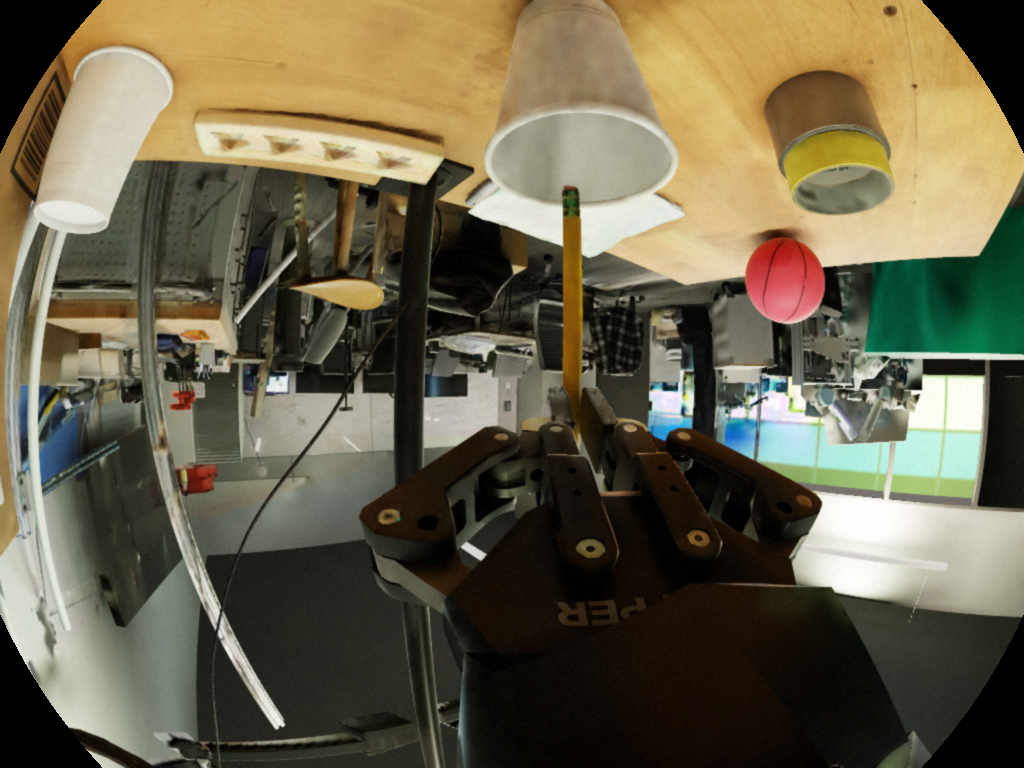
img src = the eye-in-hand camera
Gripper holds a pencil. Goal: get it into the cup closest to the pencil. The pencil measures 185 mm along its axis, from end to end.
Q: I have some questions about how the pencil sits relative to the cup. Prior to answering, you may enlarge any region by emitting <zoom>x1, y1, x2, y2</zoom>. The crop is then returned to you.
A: <zoom>370, 0, 760, 390</zoom>
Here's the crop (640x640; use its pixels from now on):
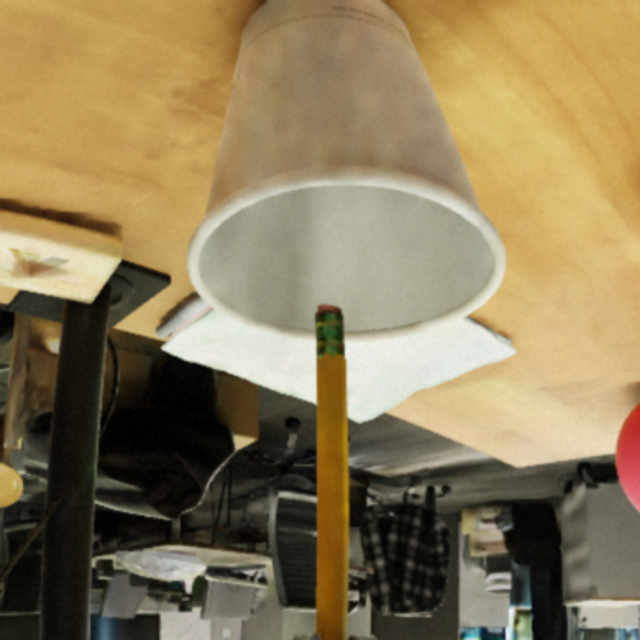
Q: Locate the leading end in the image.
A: x=328, y=305
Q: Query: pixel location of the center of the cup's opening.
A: x=346, y=276
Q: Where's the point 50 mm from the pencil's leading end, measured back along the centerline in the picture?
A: x=332, y=459
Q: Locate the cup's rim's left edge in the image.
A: x=200, y=283
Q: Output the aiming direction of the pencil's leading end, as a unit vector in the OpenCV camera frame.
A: [0.02, -1.00, 0.01]
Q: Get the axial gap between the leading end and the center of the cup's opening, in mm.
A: 0 mm
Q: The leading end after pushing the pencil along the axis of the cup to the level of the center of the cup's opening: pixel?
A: x=328, y=305
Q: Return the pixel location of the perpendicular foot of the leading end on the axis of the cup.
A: x=346, y=277
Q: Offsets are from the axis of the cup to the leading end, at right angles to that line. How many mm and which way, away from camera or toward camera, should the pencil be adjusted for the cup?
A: 17 mm toward the camera.
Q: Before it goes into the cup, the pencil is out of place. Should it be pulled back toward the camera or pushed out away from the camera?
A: Pulled back
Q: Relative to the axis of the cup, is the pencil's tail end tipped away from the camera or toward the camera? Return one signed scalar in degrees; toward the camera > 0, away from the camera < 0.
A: 1
